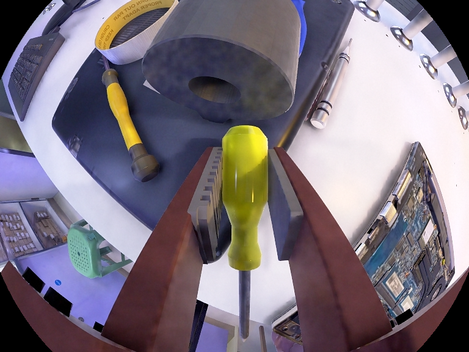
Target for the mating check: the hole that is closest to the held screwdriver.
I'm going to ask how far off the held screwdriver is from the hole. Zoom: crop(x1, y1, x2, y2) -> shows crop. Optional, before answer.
crop(110, 0, 390, 280)
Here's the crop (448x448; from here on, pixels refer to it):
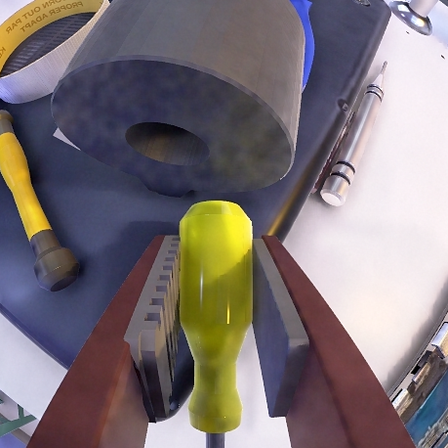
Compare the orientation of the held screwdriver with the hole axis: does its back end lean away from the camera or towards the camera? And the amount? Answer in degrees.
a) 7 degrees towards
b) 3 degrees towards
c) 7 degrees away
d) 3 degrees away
b
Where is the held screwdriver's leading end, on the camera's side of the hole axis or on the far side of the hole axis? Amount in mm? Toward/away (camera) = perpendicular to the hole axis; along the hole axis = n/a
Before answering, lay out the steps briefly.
Leading end at (215, 207), hole at (167, 146)
Gap along the axis ≈ 9.6 mm
Pushed straight in, it lands at (222, 175)
Its miss has a component of 15.0 px away from the camera
Scale that way ≈ 1.62 px/mm
Offset = 15.0 / 1.62 = 9.3 mm
Answer: far side, 9.3 mm
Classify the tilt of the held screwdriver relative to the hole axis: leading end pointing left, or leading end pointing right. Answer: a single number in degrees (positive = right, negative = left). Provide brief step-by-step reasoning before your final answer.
Leading end at (215, 207)
50 mm back along its center line: (216, 396)
If it were straight, that would be at (172, 391)
The difference has a component of 42.2 px right
At about 3.69 px/mm, that's 42.2 / 3.69 = 11.4 mm
Its back end leans asin(11.4 / 50) = 13° that way, so its leading end points left
Answer: -13
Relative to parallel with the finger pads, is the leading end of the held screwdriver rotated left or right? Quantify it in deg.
0 degrees
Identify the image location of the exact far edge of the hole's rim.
(166, 163)
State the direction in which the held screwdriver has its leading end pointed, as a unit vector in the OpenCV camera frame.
[0.00, -1.00, 0.04]
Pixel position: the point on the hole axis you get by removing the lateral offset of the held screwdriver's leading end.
(156, 181)
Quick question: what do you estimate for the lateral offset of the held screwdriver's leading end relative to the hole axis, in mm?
18.2 mm
